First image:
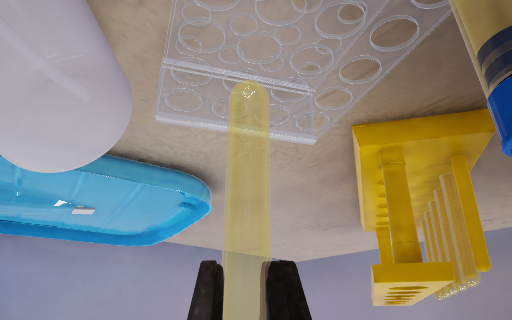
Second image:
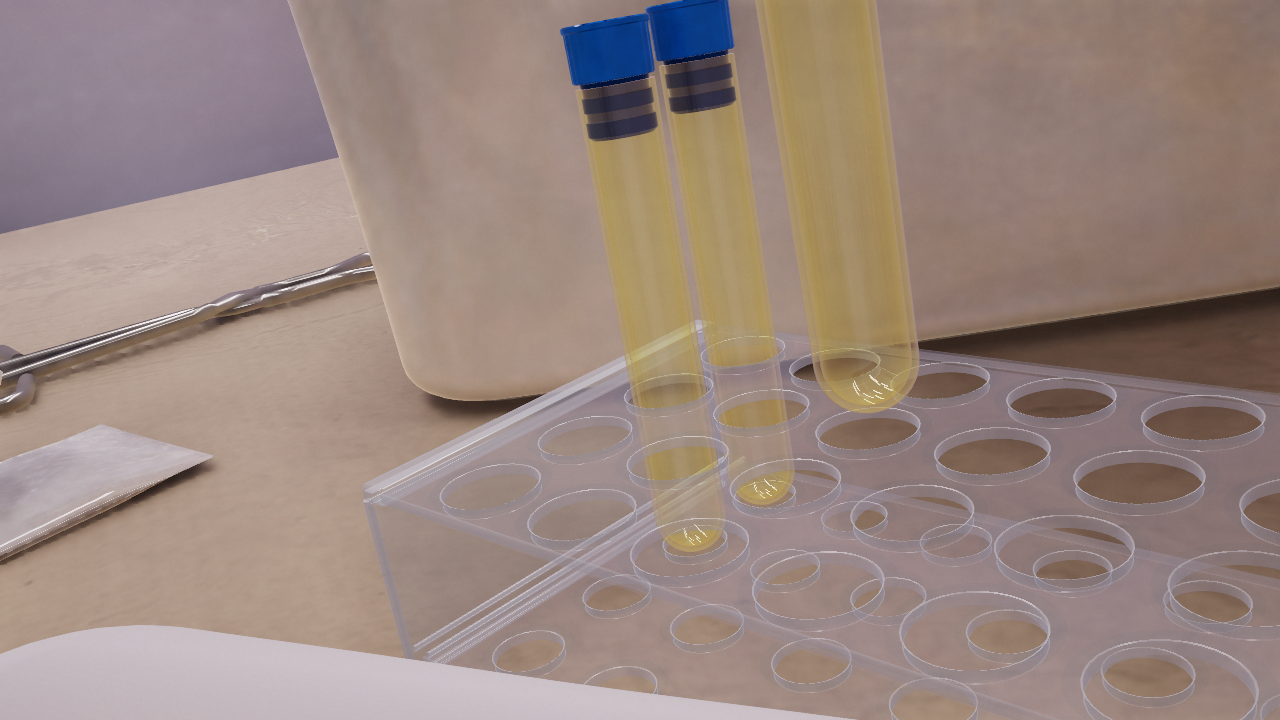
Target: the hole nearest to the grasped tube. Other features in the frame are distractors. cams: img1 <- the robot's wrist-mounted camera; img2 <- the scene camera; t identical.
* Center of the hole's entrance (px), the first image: [259, 50]
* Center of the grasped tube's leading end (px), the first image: [249, 83]
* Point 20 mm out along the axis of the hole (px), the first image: [259, 104]
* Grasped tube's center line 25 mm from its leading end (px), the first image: [248, 160]
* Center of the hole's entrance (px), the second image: [911, 511]
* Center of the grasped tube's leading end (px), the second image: [872, 409]
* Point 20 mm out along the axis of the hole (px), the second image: [893, 349]
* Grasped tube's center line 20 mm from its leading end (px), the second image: [848, 235]
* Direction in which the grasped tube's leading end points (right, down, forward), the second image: [0.19, 0.93, 0.32]
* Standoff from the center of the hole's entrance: 14.1 mm
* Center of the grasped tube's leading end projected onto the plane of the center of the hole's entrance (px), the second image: [886, 522]
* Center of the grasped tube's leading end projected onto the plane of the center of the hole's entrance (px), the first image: [249, 45]
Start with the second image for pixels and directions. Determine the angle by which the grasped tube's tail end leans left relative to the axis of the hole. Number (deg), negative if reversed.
1
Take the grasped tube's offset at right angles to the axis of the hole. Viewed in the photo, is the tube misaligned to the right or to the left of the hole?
Left
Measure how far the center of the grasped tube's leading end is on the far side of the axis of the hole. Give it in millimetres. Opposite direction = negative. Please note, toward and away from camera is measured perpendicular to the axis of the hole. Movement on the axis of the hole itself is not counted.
-2.1
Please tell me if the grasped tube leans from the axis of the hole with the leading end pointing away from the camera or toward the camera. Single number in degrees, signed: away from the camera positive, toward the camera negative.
0
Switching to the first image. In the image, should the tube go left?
No
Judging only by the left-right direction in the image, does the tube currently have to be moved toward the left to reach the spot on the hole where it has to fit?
No
